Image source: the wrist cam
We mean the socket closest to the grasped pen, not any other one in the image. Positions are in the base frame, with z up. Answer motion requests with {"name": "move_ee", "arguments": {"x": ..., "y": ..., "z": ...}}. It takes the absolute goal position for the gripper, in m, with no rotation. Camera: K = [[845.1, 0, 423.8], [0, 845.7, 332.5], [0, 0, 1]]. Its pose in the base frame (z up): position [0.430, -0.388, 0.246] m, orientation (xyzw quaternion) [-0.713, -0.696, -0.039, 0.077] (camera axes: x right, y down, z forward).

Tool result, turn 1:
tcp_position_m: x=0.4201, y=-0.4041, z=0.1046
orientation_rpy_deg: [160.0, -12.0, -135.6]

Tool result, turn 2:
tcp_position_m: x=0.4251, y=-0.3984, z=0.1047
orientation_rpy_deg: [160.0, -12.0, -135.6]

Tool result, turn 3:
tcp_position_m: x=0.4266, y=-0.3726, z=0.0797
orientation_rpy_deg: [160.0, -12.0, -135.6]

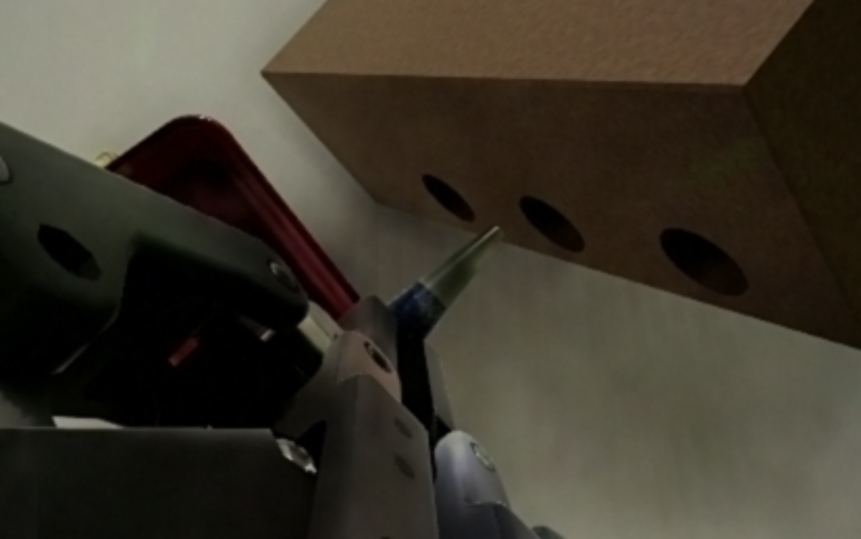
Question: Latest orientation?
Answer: [160.0, -12.0, -135.6]

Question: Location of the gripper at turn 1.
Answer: x=0.4201, y=-0.4041, z=0.1046
